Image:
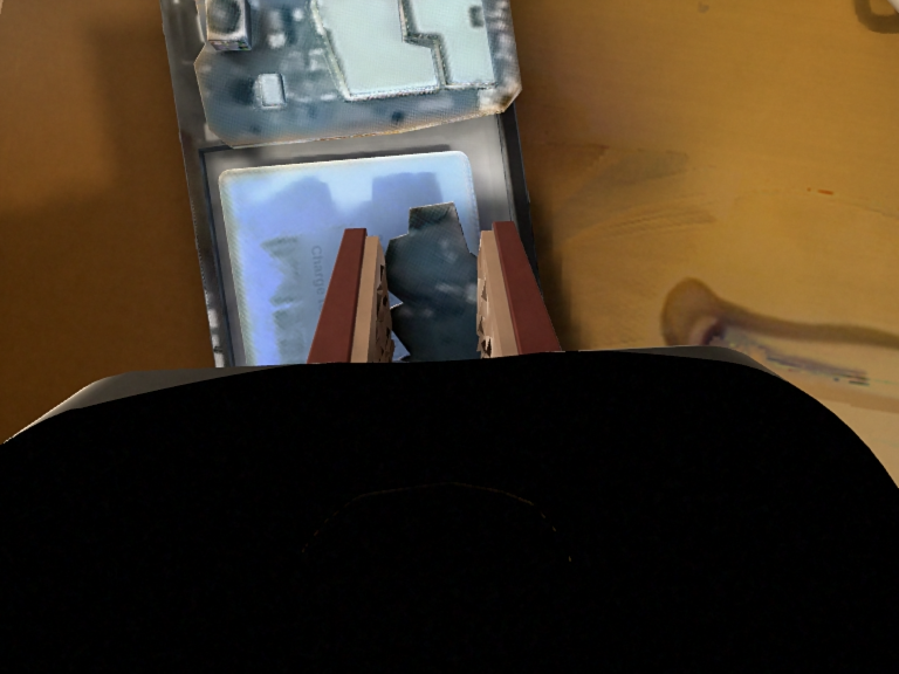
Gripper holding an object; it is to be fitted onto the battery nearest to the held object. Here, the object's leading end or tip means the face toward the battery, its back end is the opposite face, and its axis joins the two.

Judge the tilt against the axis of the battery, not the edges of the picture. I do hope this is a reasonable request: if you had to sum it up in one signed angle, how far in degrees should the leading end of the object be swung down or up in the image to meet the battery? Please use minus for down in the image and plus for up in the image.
-7°
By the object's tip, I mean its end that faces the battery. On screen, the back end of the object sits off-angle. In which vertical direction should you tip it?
Up
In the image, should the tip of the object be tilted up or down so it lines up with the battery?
down
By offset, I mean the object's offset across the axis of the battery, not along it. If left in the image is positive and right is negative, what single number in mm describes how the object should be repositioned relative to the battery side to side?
+15.8 mm
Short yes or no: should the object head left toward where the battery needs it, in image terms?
Yes
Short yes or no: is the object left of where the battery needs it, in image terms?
No
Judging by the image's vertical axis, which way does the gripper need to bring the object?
Up
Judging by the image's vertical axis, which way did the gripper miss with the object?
Down
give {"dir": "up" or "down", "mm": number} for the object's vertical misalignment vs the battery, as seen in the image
{"dir": "down", "mm": 1.2}
